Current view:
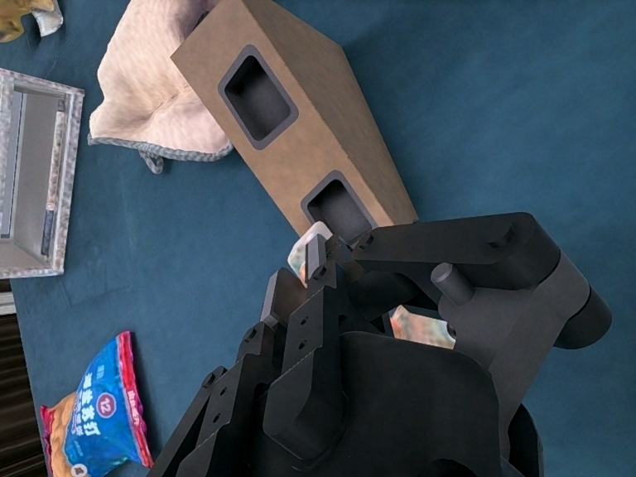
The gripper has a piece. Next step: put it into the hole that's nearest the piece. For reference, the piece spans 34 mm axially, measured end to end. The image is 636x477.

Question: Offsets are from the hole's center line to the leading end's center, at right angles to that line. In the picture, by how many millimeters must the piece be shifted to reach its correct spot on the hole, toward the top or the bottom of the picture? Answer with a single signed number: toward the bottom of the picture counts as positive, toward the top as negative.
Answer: -15.7 mm

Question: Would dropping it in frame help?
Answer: No

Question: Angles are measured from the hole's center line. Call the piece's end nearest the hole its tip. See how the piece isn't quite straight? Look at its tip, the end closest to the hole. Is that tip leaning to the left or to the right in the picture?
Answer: Left

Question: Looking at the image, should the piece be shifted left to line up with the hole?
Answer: No

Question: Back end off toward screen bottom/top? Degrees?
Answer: Toward screen top, 7.5°
